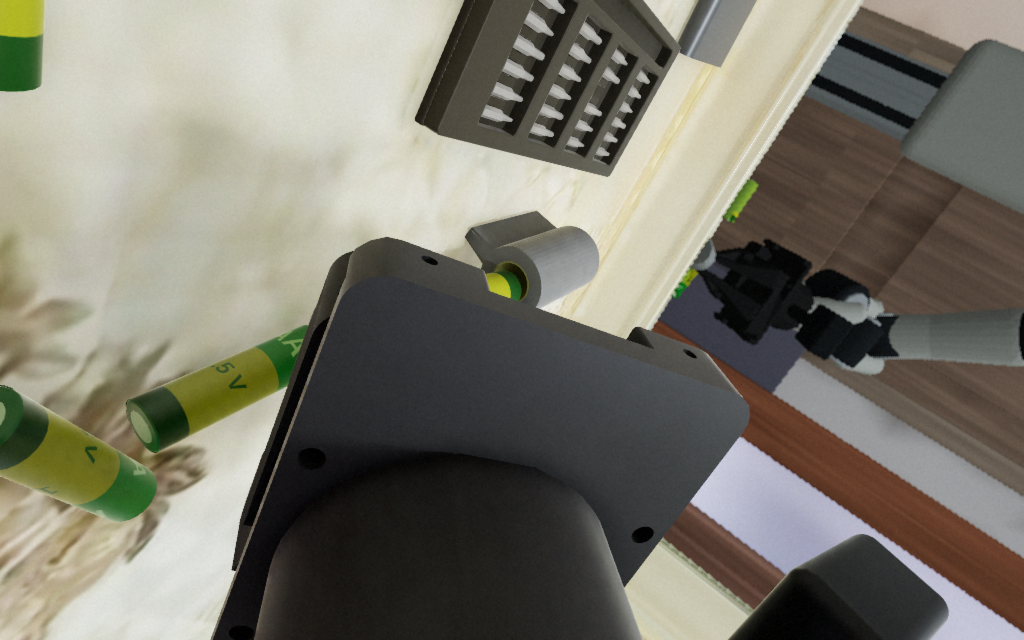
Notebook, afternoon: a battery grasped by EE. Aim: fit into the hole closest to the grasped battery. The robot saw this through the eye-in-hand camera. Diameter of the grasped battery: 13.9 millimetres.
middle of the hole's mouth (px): (509, 282)
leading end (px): (505, 288)
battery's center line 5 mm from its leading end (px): (498, 291)
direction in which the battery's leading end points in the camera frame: [0.54, -0.19, 0.82]
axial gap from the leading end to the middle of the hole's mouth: 0.9 mm
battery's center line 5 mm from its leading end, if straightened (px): (498, 292)

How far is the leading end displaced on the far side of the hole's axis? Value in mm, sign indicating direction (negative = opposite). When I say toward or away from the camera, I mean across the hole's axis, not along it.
2.2

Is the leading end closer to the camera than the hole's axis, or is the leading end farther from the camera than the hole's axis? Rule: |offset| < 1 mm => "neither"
farther

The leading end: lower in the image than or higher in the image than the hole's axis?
lower

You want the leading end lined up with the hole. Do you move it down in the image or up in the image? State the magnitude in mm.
1.5 mm up
